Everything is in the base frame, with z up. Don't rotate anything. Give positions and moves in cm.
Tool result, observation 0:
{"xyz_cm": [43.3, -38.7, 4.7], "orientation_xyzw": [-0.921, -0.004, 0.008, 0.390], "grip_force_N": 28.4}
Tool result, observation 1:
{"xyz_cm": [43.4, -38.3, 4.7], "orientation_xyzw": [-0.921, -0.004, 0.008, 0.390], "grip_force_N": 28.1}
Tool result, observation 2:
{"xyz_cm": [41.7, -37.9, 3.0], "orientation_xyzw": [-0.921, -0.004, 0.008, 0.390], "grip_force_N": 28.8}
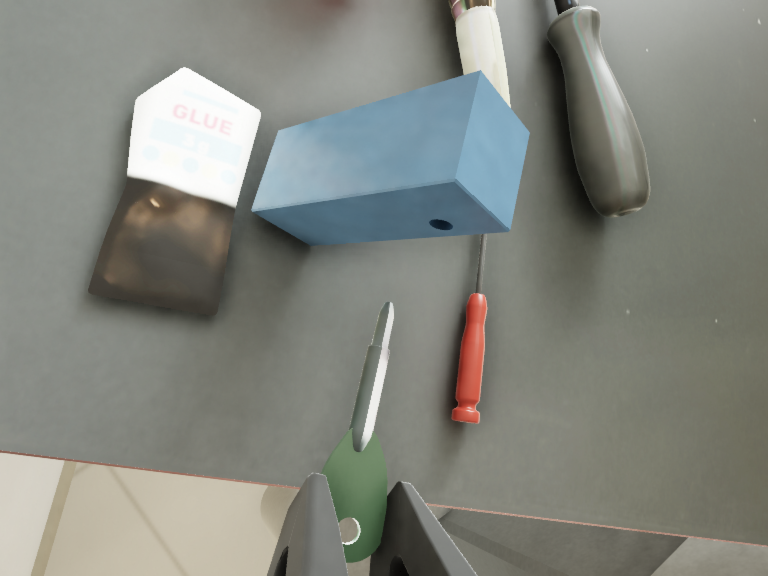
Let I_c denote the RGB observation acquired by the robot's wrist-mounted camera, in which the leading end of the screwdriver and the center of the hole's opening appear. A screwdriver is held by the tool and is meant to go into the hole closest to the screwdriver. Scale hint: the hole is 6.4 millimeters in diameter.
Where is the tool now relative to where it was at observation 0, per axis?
[-1.6, 0.8, -1.7]

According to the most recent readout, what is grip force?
28.8 N

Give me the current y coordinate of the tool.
-37.9 cm
